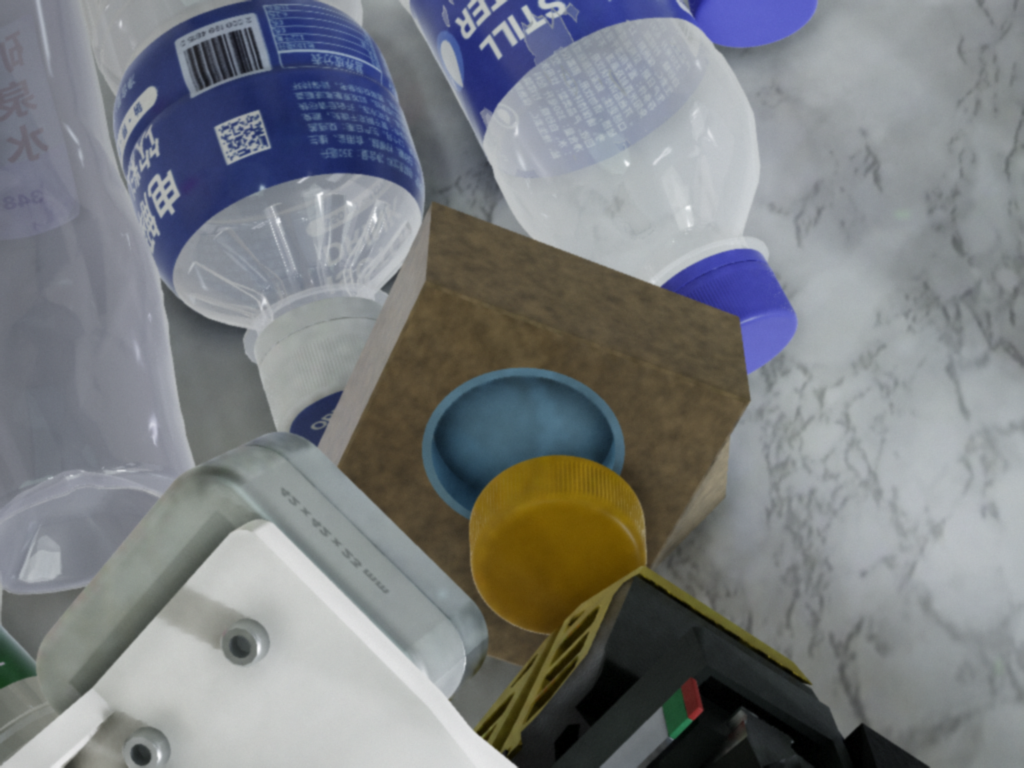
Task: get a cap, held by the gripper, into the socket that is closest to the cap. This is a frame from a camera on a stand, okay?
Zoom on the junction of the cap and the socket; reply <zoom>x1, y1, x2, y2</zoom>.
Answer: <zoom>300, 290, 720, 710</zoom>
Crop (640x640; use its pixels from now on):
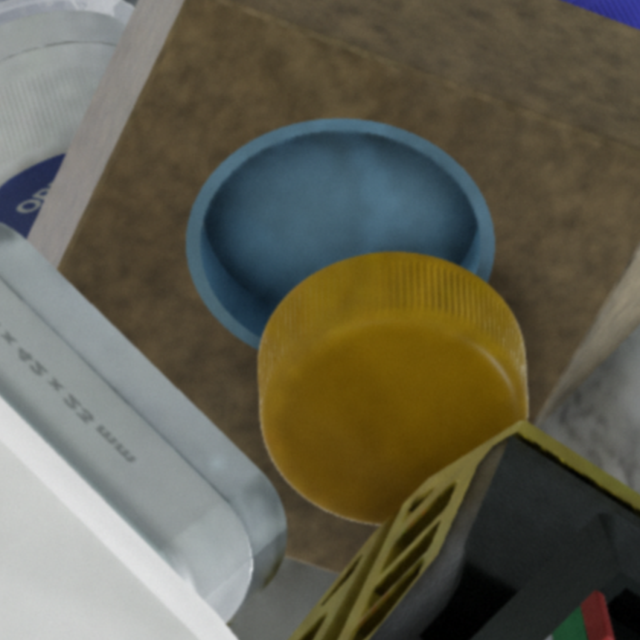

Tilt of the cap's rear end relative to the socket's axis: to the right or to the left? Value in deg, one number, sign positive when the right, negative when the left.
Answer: +1

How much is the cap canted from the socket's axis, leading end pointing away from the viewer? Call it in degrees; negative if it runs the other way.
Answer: +3

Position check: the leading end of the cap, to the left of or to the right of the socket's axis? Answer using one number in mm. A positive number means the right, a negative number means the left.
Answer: +6

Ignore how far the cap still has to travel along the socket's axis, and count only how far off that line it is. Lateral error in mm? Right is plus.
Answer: 6 mm

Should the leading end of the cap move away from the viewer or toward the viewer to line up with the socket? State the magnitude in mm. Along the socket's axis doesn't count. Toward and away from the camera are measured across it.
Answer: toward, 4 mm

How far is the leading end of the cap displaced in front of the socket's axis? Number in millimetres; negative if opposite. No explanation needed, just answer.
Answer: -4
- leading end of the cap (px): (391, 363)
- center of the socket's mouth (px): (340, 247)
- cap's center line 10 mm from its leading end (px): (394, 414)
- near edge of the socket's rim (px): (339, 130)
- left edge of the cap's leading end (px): (257, 364)
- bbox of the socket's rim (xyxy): [201, 131, 479, 357]
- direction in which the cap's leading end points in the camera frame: [-0.01, -0.51, 0.86]
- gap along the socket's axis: 17 mm
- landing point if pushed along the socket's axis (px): (390, 275)
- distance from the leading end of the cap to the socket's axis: 7 mm
